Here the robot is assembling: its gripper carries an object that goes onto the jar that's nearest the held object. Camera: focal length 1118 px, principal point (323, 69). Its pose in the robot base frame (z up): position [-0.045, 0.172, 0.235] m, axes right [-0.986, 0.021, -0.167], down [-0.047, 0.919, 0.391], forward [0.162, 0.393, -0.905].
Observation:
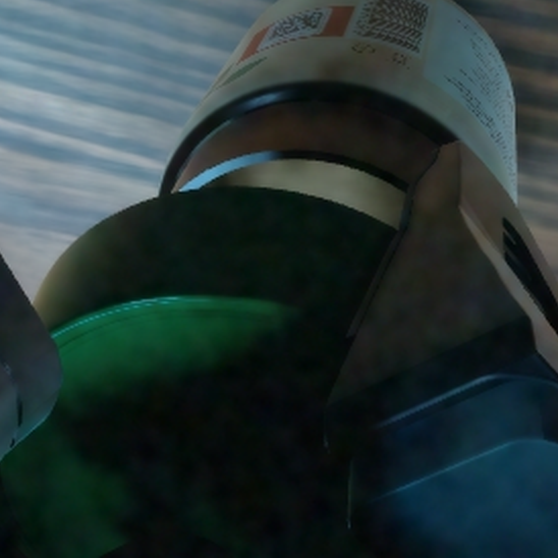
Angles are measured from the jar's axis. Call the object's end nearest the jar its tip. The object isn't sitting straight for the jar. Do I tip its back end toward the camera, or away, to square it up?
Toward
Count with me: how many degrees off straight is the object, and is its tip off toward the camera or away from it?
4 degrees, toward the camera.
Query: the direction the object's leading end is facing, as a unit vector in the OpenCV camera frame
[0.11, -0.48, 0.87]
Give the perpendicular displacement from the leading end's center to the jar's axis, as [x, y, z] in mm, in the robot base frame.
[-1.5, 7.1, 0.0]
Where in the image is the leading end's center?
(262, 383)
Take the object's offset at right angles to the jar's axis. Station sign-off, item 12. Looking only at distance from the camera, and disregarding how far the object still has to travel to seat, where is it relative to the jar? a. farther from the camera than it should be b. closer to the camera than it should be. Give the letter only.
b
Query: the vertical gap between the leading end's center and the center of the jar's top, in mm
28.1
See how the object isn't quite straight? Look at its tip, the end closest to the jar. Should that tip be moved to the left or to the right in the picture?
Right
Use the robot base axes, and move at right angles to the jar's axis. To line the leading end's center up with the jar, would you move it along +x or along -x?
-x
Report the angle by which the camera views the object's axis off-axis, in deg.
45
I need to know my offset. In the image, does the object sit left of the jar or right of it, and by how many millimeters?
Left of it, 3.4 mm
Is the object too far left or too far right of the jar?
left
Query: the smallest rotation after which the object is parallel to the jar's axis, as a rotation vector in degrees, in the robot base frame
[6, 3, 0]
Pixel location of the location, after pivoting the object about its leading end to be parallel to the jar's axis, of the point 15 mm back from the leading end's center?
(236, 458)
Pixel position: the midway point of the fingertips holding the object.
(283, 283)
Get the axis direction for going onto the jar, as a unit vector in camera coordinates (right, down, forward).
[0.17, -0.39, 0.91]
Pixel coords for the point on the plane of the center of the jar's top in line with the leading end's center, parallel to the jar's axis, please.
(299, 271)
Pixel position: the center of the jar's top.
(309, 309)
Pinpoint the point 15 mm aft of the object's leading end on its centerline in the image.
(244, 467)
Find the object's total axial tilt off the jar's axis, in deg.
7
